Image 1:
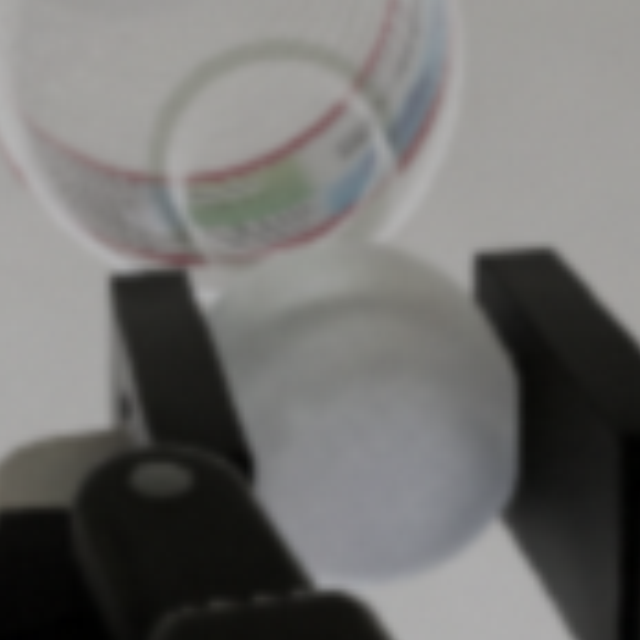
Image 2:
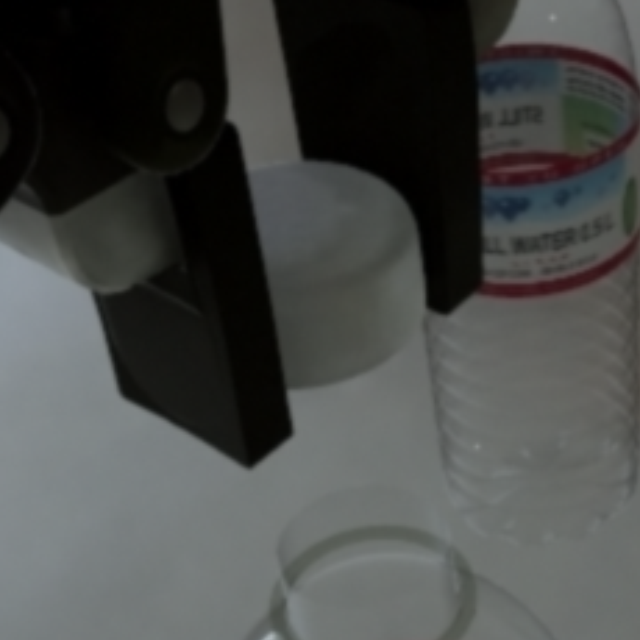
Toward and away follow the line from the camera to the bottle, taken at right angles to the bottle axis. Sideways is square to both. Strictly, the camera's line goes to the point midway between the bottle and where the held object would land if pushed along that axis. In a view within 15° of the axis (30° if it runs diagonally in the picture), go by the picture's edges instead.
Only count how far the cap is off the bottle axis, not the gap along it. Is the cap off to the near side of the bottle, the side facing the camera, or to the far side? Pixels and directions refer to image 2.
far

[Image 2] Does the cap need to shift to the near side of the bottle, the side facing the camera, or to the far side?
near

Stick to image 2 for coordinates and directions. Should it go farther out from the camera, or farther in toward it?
Farther in toward the camera, 5 mm.

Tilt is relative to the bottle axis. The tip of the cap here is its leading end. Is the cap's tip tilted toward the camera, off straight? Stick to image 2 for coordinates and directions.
No.

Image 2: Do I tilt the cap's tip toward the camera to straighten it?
Yes.

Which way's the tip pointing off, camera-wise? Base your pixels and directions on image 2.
Away from the camera.

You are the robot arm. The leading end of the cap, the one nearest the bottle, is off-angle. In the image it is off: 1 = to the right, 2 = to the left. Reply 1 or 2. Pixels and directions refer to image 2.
2

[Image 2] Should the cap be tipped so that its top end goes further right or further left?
left

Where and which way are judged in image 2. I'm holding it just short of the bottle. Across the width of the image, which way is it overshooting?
To the left.

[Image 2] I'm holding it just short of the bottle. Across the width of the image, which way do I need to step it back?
To the right.
